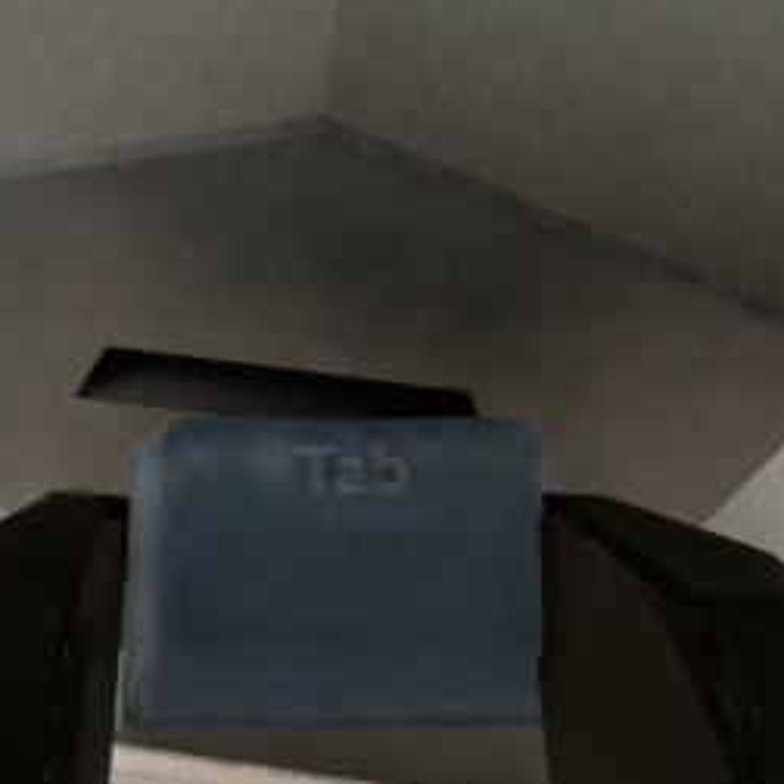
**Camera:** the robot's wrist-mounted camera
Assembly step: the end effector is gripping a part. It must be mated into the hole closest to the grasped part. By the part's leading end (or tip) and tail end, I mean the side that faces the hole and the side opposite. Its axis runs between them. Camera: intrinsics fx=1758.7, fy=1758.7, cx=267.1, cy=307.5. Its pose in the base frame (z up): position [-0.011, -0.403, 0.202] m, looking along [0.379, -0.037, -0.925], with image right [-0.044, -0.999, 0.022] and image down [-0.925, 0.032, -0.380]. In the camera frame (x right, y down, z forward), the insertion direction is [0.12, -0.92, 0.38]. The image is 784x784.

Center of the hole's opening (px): [284, 397]
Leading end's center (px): [344, 424]
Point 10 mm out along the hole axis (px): [267, 538]
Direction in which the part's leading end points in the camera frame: [-0.01, -0.95, 0.32]
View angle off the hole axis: 71°
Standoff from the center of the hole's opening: 4.4 mm
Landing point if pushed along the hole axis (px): [352, 358]

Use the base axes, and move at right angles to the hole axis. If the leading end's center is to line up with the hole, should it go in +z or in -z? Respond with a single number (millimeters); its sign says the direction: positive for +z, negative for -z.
-9.0

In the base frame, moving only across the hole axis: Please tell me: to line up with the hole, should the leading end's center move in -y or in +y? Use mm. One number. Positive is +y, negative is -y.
4.0

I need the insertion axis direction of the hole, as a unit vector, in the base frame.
[0.99, -0.16, 0.00]

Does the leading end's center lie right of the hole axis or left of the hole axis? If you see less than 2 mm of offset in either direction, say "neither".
Right

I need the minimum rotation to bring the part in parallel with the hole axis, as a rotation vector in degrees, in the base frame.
[1, 3, -8]

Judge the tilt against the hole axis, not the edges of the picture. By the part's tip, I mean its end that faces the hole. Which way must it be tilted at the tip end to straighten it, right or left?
right

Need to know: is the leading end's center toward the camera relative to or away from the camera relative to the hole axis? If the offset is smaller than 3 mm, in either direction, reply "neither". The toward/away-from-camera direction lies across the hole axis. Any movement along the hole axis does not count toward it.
Toward

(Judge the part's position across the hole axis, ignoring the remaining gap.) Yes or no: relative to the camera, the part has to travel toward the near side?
No

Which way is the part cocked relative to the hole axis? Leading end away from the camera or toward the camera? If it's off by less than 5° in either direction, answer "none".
none

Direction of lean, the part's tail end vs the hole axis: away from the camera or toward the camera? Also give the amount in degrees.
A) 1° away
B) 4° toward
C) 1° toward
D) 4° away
D
